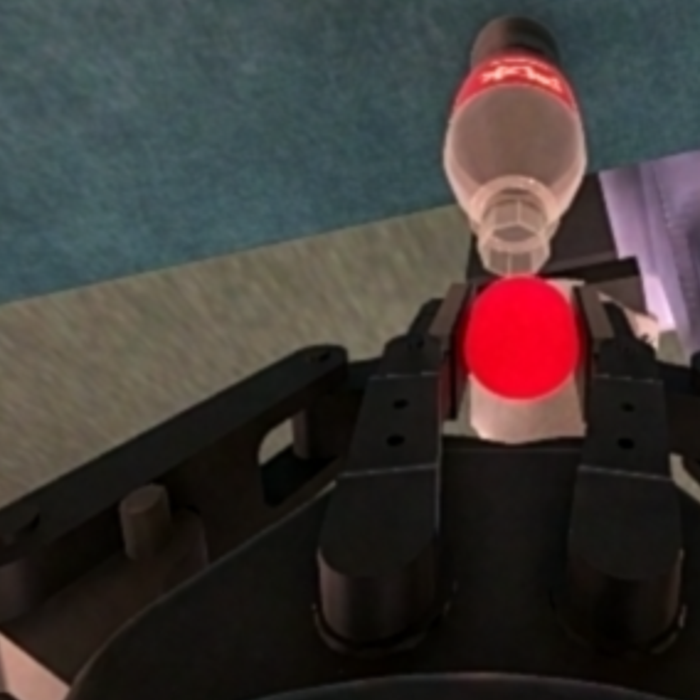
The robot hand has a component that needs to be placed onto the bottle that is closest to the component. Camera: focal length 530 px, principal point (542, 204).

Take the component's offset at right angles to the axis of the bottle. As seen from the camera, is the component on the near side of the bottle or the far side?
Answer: far
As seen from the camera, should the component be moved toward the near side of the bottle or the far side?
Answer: near
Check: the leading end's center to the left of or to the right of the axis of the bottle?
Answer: right
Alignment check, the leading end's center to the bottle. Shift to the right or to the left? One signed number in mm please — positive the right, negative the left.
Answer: -3.0
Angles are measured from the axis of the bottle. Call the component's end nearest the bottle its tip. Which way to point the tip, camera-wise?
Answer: Toward the camera.
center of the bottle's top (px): (513, 251)
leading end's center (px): (522, 322)
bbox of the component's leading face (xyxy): [470, 274, 573, 367]
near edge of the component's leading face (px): (523, 273)
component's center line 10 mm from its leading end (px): (521, 339)
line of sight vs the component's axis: 27°
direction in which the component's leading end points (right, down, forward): [-0.03, -0.25, 0.97]
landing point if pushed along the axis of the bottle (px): (522, 256)
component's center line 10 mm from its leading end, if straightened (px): (522, 348)
